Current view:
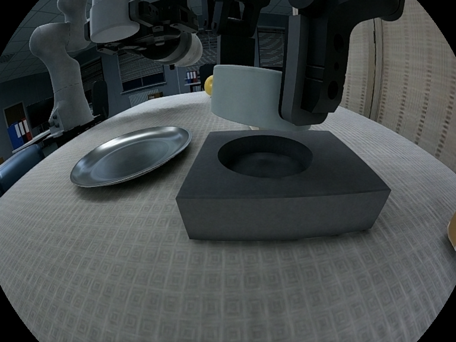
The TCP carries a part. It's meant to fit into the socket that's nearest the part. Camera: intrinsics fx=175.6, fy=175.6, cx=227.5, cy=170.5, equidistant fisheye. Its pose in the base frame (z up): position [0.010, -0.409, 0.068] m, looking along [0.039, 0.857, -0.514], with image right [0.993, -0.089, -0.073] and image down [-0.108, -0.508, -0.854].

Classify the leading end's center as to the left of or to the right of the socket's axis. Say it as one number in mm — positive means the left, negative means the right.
3

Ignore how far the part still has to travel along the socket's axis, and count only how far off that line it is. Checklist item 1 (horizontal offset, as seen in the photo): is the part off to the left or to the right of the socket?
Left

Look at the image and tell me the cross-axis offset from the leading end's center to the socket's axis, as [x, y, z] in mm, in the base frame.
[2.5, -0.8, 0.0]

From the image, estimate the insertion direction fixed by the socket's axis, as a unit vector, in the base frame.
[0.00, 0.00, -1.00]

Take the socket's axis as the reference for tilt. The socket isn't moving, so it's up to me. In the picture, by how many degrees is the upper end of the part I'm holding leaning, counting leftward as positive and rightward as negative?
-10°

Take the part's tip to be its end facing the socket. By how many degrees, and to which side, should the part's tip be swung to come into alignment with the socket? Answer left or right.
10 degrees, right

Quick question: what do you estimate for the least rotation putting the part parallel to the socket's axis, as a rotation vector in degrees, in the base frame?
[-2, -10, 0]

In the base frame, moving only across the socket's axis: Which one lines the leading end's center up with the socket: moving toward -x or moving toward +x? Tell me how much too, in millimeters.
+x, 2 mm

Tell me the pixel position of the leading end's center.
[261, 114]

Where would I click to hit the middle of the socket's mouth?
[265, 151]

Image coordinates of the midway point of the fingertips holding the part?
[262, 95]

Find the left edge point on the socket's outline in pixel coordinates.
[218, 150]

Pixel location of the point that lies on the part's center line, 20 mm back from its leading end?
[267, 75]

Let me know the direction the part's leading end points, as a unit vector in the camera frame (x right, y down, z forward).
[-0.10, 0.85, 0.53]

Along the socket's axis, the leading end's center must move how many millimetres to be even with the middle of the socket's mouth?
21 mm

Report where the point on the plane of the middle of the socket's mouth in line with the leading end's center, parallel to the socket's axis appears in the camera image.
[261, 151]
